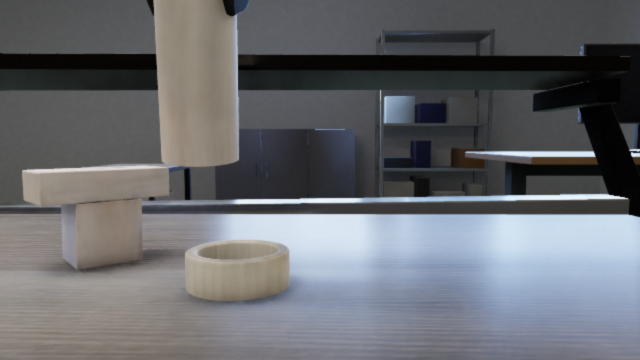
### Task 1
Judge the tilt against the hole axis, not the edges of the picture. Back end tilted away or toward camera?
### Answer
toward

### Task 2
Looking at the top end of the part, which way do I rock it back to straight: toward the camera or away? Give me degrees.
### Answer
Away from the camera, 8.4°

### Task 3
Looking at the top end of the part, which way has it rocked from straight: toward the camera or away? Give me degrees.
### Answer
Toward the camera, 8.4°

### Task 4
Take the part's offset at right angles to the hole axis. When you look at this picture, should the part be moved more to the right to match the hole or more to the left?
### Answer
right

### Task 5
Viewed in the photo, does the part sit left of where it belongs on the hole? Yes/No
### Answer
Yes

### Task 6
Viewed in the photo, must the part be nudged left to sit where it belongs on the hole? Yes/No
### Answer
No
